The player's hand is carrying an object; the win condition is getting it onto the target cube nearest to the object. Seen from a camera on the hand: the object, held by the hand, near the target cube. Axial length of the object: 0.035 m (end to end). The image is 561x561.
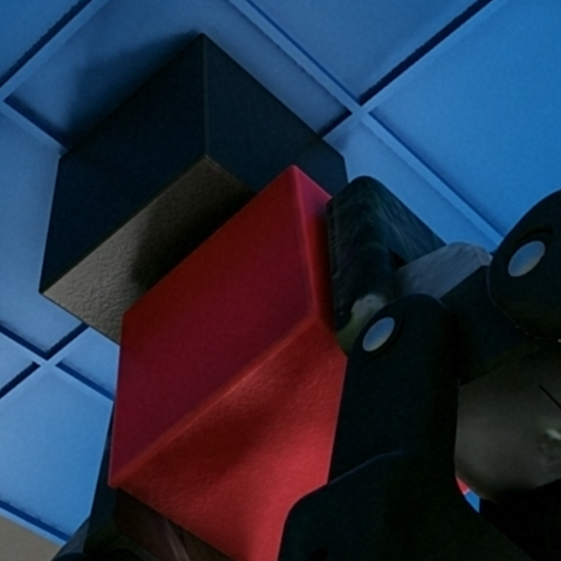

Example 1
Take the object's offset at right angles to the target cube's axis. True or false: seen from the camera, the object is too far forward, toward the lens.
False
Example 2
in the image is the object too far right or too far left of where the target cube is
too far right
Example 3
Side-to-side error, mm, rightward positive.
12.3 mm
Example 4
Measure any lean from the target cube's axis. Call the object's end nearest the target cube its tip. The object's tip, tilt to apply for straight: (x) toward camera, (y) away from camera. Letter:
x
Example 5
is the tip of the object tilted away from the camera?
yes
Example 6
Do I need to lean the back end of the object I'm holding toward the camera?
No.
